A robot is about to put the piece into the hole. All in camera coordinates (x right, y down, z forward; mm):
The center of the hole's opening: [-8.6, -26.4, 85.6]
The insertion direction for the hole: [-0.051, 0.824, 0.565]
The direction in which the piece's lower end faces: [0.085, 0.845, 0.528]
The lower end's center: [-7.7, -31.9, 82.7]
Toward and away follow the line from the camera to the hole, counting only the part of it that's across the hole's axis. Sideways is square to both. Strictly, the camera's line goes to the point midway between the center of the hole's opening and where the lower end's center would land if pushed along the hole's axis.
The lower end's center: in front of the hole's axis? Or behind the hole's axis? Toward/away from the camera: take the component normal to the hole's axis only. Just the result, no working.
Behind
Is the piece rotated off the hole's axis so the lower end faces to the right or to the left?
Right
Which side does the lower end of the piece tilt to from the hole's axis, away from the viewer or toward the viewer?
Toward
